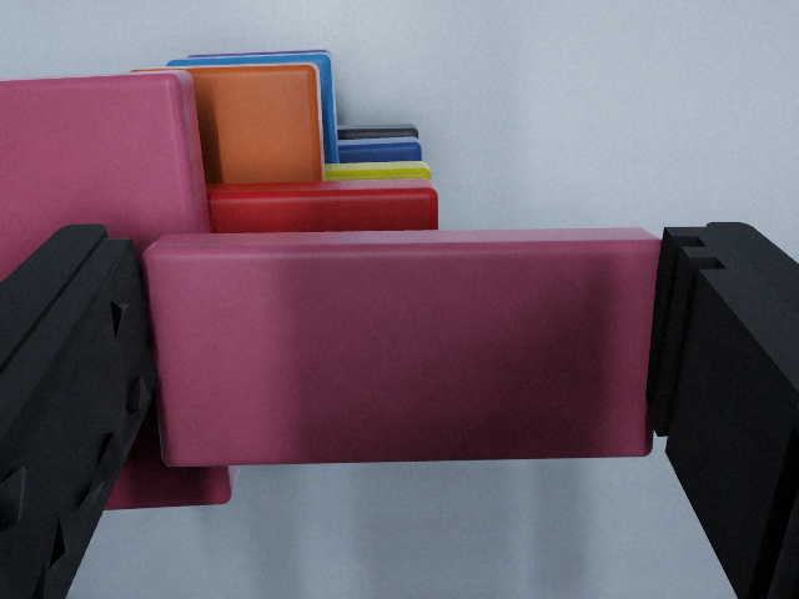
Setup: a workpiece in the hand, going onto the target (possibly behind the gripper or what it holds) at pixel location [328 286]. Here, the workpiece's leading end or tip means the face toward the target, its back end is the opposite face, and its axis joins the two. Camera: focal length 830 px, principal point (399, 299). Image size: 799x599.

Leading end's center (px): (405, 334)
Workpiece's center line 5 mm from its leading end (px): (407, 352)
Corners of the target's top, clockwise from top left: (206, 192), (441, 187), (441, 373), (224, 379)
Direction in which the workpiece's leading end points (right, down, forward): [-0.02, -0.28, 0.96]
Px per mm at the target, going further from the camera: 9.3
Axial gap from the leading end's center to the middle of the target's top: 1.02 cm
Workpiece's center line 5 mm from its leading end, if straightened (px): (407, 354)
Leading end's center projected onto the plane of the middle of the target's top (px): (402, 298)
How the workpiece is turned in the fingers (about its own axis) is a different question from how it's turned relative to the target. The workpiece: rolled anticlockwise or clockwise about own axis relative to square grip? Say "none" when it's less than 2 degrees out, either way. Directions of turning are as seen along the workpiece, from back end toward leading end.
none
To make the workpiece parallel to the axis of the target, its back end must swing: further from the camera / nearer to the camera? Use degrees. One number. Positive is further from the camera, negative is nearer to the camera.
2
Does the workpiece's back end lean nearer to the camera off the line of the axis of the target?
Yes
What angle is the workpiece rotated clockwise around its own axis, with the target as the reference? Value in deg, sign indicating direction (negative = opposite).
0
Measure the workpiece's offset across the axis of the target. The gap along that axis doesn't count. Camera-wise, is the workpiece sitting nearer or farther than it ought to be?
farther
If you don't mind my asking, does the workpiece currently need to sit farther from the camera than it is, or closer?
closer
